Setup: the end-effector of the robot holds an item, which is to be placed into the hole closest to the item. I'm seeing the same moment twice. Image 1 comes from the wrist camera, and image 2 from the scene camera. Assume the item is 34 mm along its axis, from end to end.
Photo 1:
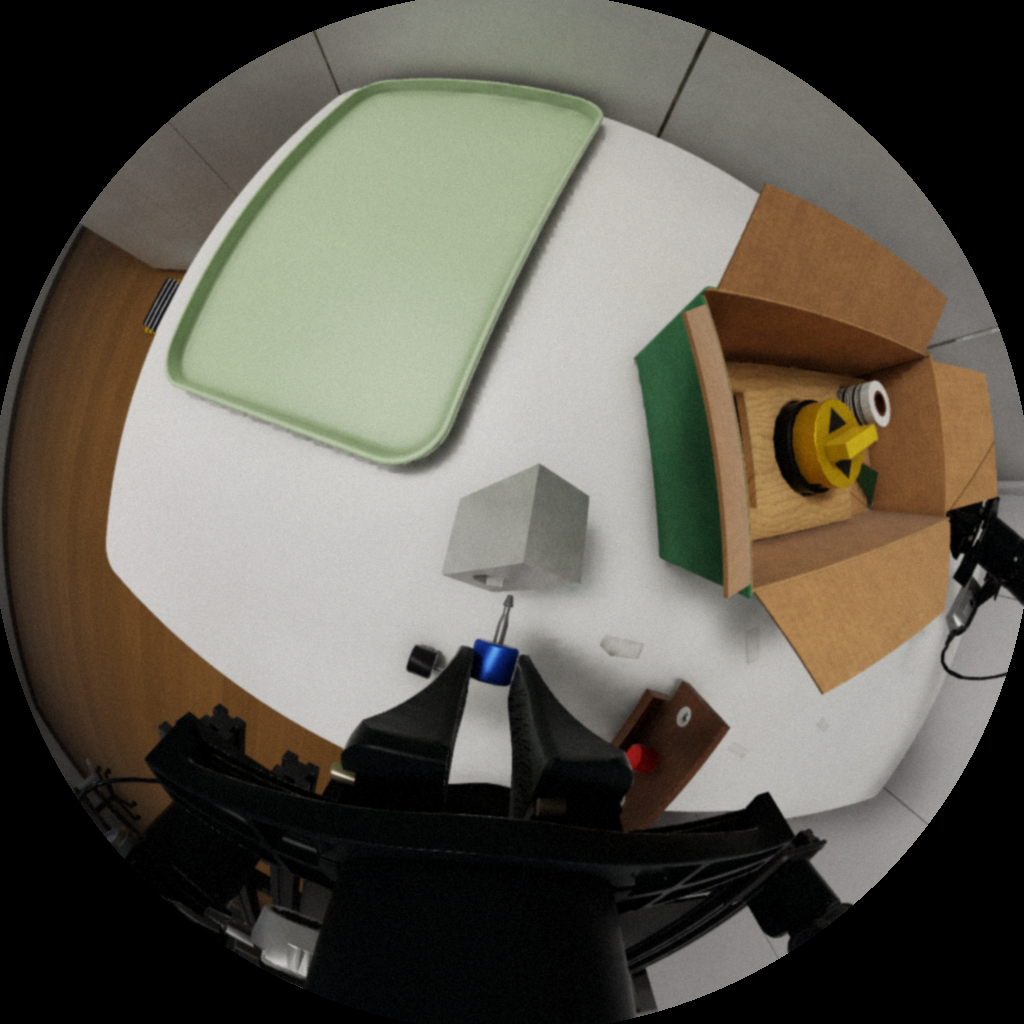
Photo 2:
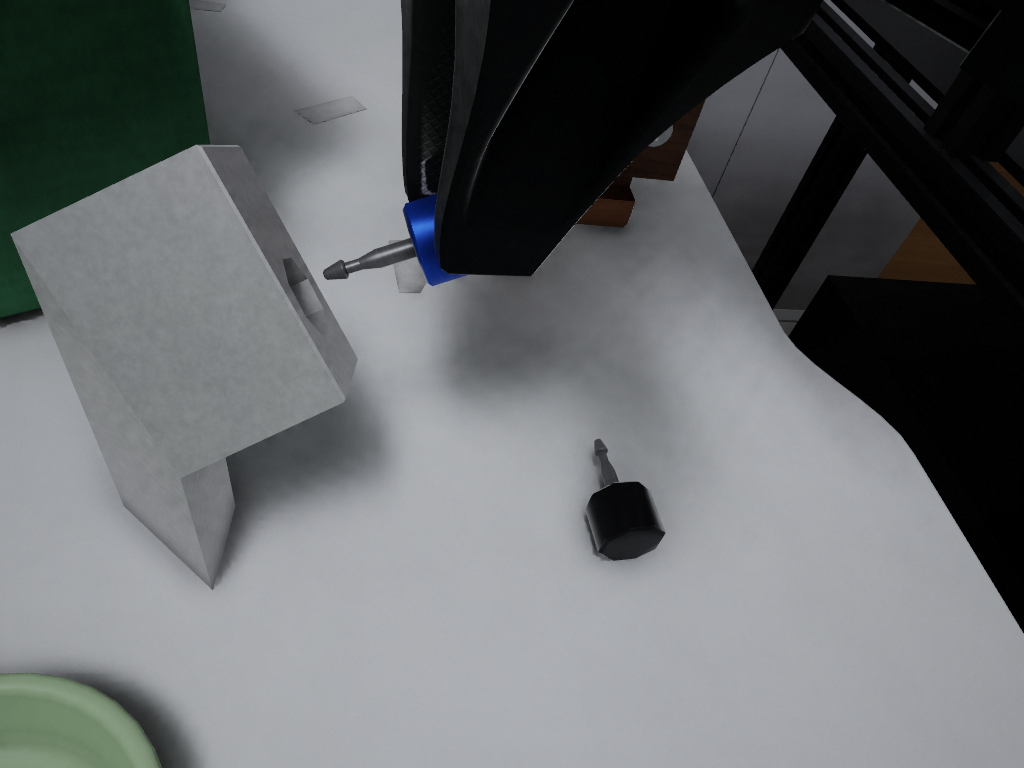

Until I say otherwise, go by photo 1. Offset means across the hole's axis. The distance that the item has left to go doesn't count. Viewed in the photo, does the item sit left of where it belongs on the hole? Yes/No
No
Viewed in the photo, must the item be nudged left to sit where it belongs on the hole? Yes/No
Yes
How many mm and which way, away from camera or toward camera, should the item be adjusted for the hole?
4 mm toward the camera.
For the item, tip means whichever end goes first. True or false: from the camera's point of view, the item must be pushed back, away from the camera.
False
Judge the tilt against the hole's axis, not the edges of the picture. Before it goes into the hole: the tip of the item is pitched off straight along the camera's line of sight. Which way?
Toward the lens
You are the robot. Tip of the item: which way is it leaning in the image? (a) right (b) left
a
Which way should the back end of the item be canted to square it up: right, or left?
It should be canted right.
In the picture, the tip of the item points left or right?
right
